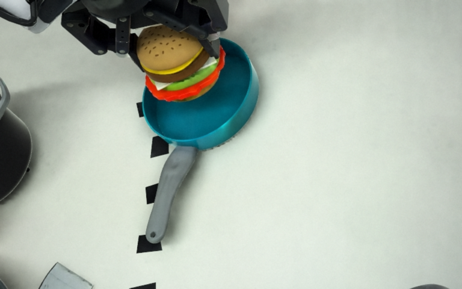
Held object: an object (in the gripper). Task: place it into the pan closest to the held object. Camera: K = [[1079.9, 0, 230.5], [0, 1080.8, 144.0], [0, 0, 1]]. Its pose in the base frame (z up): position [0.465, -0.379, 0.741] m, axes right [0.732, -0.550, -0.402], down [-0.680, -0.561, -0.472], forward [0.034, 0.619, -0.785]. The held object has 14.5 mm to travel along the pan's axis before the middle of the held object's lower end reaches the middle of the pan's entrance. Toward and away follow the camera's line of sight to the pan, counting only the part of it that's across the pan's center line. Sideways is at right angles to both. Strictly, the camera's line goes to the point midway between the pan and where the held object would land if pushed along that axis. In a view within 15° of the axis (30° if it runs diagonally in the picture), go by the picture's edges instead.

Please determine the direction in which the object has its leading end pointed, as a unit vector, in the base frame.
[-0.15, -0.13, -0.98]
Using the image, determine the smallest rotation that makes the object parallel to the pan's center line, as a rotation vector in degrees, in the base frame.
[7, -9, 0]
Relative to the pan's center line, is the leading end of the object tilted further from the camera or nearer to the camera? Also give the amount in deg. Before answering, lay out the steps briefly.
If it were straight, the object would be seen about 42° from end-on
It's seen about 51° from end-on
Its top leans 51 - 42 = 9° further from the camera, so its leading end points nearer to the camera
Answer: Nearer, 9 degrees
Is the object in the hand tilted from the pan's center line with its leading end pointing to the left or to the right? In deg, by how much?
Left, 8 degrees
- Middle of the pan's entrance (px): (196, 87)
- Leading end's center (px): (190, 79)
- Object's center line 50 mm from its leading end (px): (169, 41)
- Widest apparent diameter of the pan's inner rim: 118 px
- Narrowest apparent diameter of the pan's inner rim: 87 px
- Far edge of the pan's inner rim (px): (168, 55)
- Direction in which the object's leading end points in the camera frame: [0.35, 0.64, 0.69]
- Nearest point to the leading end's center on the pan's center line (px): (189, 80)
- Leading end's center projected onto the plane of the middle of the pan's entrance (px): (197, 87)
